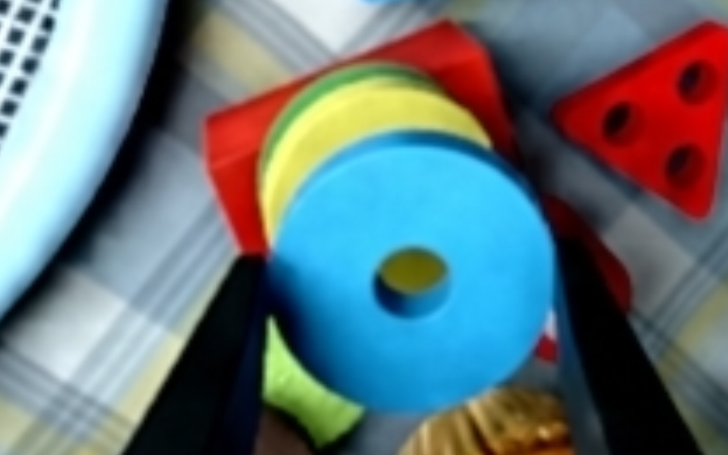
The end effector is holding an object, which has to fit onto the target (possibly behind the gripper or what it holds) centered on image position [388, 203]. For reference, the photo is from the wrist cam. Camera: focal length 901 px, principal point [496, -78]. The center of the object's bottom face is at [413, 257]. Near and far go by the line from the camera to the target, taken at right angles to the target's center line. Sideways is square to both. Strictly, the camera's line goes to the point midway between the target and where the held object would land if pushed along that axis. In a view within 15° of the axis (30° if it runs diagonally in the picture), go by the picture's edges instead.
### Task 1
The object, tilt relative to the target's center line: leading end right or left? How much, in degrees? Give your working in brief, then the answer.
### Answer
Leading end at [413, 257]
10 mm back along its center line: [412, 292]
If it were straight, that would be at [429, 289]
The difference has a component of 15.9 px left
At about 6.92 px/mm, that's 15.9 / 6.92 = 2.3 mm
Its rear end leans asin(2.3 / 10) = 13° that way, so its leading end points right
Answer: right, 13°
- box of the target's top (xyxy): [268, 90, 501, 316]
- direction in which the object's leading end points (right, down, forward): [-0.07, -0.16, 0.98]
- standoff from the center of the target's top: 23.6 mm
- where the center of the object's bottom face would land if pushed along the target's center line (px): [384, 195]
